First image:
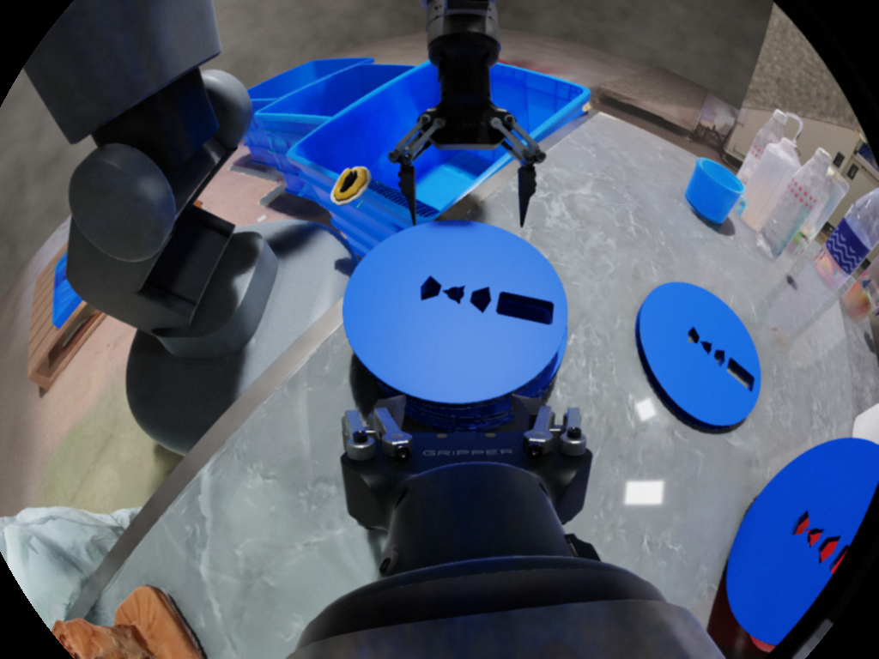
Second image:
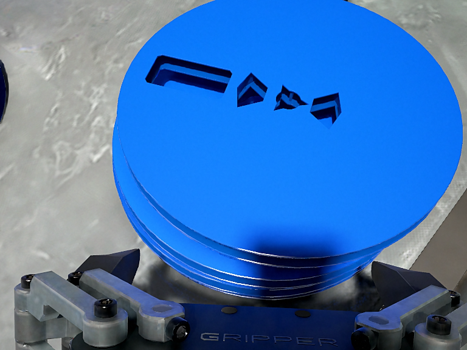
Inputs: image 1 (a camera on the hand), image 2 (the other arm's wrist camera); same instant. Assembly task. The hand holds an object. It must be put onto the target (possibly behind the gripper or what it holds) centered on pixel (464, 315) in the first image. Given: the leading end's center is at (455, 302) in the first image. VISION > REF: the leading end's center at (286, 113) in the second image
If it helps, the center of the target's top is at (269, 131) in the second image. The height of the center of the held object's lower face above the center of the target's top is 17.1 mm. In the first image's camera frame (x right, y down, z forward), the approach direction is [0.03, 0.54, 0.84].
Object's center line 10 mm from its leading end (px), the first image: (455, 294)
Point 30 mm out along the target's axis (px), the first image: (465, 292)
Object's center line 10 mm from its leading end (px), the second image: (288, 101)
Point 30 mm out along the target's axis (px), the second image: (273, 96)
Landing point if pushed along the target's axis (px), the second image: (283, 132)
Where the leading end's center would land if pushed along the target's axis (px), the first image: (455, 314)
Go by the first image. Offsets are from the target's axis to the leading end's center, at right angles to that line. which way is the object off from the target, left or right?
left
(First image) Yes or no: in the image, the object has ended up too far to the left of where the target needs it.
Yes
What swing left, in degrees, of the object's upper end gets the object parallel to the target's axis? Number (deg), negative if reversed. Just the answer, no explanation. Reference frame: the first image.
0
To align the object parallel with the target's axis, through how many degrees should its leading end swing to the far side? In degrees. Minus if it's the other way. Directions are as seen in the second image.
1
